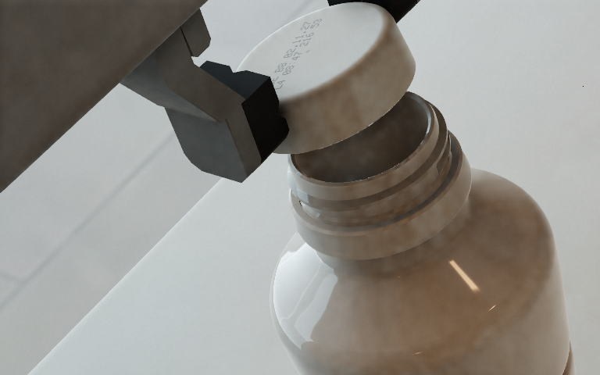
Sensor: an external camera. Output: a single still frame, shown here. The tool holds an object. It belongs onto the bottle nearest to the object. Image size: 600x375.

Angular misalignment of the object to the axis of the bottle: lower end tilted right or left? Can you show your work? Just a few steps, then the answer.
Lower end at x=333, y=99
10 mm back along its center line: x=314, y=62
If it were straight, that would be at x=319, y=62
The difference has a component of 5.2 px left
At about 4.73 px/mm, that's 5.2 / 4.73 = 1.1 mm
Its top leans asin(1.1 / 10) = 6° that way, so its lower end points right
Final answer: right
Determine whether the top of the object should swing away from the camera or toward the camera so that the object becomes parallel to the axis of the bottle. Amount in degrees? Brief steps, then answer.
Lower end at x=333, y=99
10 mm back along its center line: x=314, y=62
If it were straight, that would be at x=319, y=62
The difference has a component of 3.0 px away from the camera
At about 2.53 px/mm, that's 3.0 / 2.53 = 1.2 mm
Its top leans asin(1.2 / 10) = 7° that way, so its lower end points toward the camera
Final answer: toward, 7°
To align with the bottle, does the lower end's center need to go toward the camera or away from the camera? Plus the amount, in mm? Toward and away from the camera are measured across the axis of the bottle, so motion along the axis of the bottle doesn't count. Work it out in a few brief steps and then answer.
Lower end at x=333, y=99, bottle at x=360, y=134
Gap along the axis ≈ 6.1 mm
Pushed straight on, it lands at x=341, y=121
Its miss has a component of 19.0 px away from the camera
Scale that way ≈ 2.65 px/mm
Offset = 19.0 / 2.65 = 7.2 mm
Final answer: toward, 7.2 mm
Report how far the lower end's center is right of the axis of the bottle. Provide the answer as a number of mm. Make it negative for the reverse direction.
-2.7
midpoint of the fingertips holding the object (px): x=316, y=84
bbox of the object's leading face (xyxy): [252, 46, 416, 155]
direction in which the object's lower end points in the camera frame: [0.42, 0.77, 0.48]
